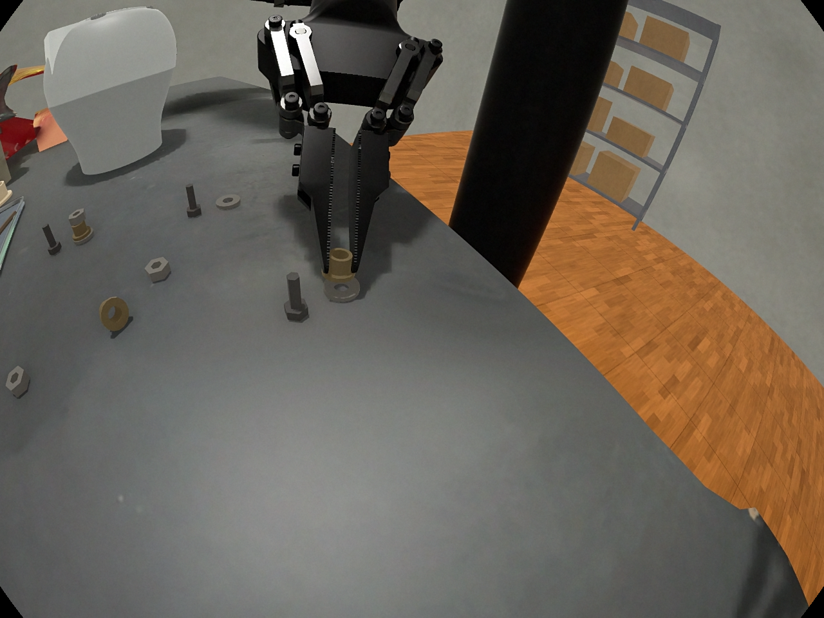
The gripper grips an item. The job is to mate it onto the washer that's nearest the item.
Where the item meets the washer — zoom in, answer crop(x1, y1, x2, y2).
crop(270, 230, 370, 330)
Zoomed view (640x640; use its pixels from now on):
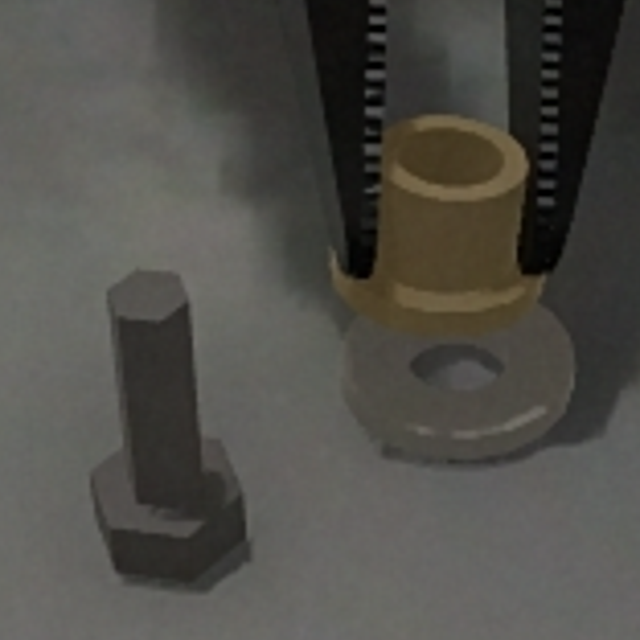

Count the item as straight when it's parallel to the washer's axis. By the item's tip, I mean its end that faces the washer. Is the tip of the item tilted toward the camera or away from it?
toward

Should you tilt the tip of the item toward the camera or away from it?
away

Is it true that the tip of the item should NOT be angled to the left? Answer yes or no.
yes
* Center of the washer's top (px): [457, 355]
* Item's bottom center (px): [436, 274]
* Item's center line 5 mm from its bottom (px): [444, 210]
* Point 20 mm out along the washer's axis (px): [467, 111]
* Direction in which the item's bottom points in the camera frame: [-0.22, 0.75, 0.62]

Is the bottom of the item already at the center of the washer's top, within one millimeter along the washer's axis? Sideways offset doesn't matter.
No
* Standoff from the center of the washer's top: 7.0 mm
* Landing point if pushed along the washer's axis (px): [434, 354]
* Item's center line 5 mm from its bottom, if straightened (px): [438, 213]
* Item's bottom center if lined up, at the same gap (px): [460, 275]
